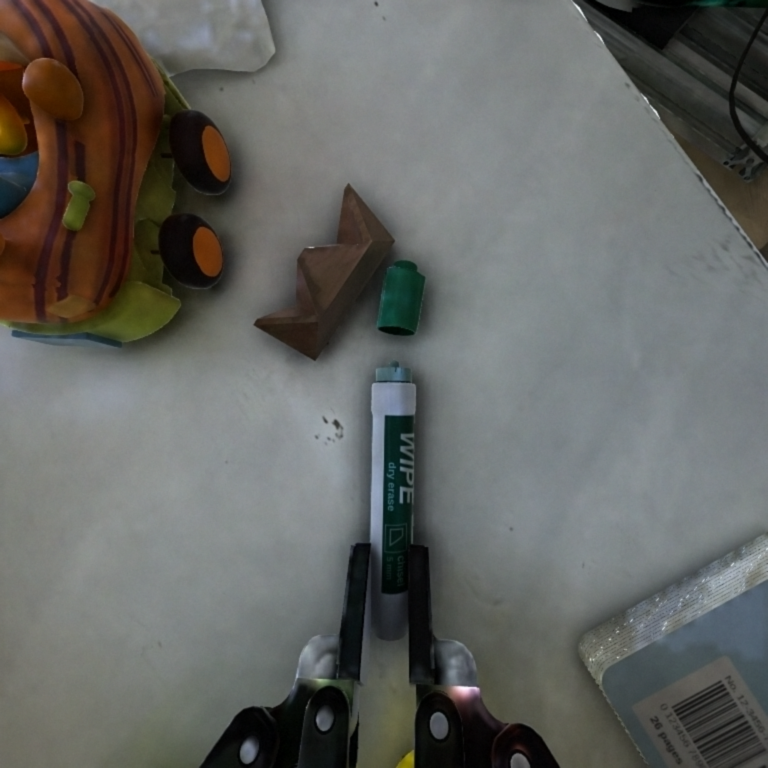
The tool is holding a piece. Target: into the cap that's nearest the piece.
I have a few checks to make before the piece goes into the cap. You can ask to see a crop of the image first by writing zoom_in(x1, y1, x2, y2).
zoom_in(290, 300, 520, 530)
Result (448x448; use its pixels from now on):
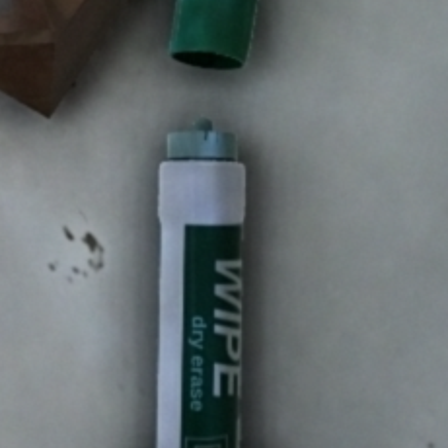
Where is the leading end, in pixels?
(203, 116)
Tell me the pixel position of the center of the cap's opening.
(207, 60)
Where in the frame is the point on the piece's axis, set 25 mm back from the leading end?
(201, 240)
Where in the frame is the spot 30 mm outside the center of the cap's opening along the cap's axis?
(187, 204)
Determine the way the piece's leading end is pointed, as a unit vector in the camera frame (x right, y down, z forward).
[0.02, -1.00, 0.05]
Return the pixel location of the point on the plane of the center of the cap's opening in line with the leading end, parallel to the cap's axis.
(211, 59)
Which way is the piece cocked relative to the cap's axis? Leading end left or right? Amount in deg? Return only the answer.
7° left
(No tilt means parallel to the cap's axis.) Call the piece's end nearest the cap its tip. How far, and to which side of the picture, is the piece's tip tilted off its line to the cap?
7° to the left
